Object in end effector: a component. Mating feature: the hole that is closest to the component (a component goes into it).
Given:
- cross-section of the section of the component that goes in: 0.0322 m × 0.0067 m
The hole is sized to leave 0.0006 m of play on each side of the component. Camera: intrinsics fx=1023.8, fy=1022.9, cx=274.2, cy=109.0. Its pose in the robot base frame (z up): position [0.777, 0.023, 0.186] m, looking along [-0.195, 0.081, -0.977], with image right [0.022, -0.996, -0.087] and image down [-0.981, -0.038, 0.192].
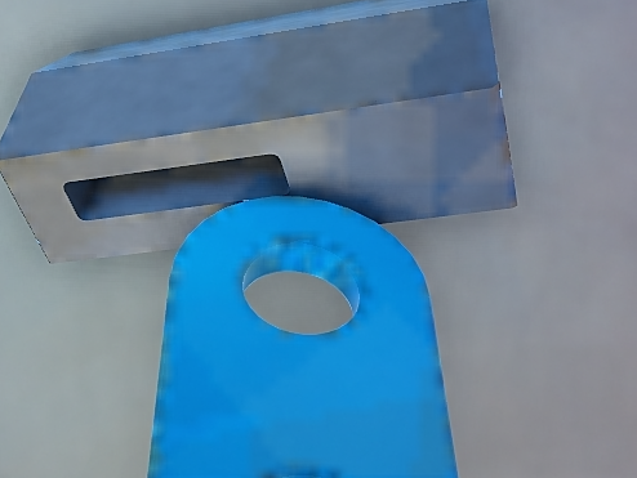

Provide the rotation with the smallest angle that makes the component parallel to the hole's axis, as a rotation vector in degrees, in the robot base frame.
[-4, 0, -2]

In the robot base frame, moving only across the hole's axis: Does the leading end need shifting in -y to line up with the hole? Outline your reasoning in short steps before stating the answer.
Move right ≈ -18.1 mm, along [-0.15, -0.99, -0.08]
Move away from the camera ≈ 1.8 mm, along [-0.88, 0.17, -0.44]
y: -18.1 × -0.99 + 1.8 × 0.17 = 18.2 mm
=> No

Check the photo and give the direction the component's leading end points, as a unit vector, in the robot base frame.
[0.45, 0.09, -0.89]

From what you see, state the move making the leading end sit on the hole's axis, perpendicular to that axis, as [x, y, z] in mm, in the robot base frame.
[1.2, 18.1, 0.6]

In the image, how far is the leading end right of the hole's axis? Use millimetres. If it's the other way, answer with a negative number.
+18.1

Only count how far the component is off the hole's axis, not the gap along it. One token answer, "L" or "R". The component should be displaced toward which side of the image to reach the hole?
L

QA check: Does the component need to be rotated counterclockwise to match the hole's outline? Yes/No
Yes

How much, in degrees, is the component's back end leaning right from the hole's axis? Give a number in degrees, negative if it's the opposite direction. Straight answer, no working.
+5

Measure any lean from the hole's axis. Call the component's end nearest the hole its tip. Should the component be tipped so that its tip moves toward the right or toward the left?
Its tip should move toward the right.

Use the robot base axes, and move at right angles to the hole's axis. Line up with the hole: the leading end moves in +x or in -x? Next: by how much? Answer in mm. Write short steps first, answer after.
Move right ≈ -18.1 mm, along [-0.15, -0.99, -0.08]
Move away from the camera ≈ 1.8 mm, along [-0.88, 0.17, -0.44]
x: -18.1 × -0.15 + 1.8 × -0.88 = 1.1 mm
=> +x, 1.1 mm
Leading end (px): (296, 210)
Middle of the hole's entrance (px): (175, 188)
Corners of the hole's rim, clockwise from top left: (60, 183), (278, 152), (291, 194), (79, 221)
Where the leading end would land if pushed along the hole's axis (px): (297, 200)
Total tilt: 5°
